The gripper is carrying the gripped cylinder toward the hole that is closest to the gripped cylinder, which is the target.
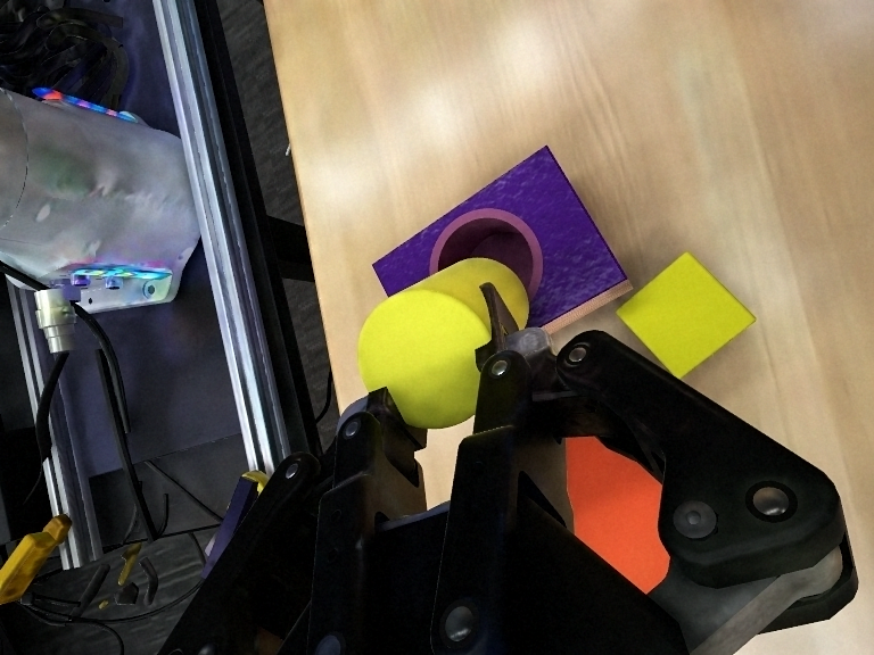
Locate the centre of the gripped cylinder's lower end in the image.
(479, 306)
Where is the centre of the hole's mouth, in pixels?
(483, 267)
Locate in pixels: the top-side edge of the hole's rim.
(496, 218)
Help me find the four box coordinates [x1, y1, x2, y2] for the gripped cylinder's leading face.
[432, 257, 529, 354]
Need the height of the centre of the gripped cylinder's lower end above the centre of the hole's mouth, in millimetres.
6.2
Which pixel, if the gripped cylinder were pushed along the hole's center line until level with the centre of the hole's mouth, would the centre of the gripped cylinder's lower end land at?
(484, 307)
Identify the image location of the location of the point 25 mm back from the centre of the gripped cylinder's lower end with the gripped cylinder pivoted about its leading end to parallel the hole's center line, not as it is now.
(458, 304)
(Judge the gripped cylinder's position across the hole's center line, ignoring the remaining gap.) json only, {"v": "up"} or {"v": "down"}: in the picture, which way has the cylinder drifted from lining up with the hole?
{"v": "down"}
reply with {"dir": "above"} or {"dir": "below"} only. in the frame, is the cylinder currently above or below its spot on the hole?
{"dir": "below"}
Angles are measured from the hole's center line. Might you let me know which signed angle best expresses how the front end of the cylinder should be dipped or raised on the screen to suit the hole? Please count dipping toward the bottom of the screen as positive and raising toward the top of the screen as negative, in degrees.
+12°
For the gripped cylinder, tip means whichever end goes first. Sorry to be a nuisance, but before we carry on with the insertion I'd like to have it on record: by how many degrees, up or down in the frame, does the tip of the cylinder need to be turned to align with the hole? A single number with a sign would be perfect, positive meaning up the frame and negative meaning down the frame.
-12°
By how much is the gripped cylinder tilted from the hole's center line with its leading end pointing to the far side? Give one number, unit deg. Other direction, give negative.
9
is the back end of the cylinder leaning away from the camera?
no
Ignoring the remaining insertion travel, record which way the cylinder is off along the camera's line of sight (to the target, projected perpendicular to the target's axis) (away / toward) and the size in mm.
Toward, 4.3 mm
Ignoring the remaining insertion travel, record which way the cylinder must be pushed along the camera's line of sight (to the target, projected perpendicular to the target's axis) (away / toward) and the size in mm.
Away, 4.3 mm
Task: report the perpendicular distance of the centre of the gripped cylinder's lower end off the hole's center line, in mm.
16.5
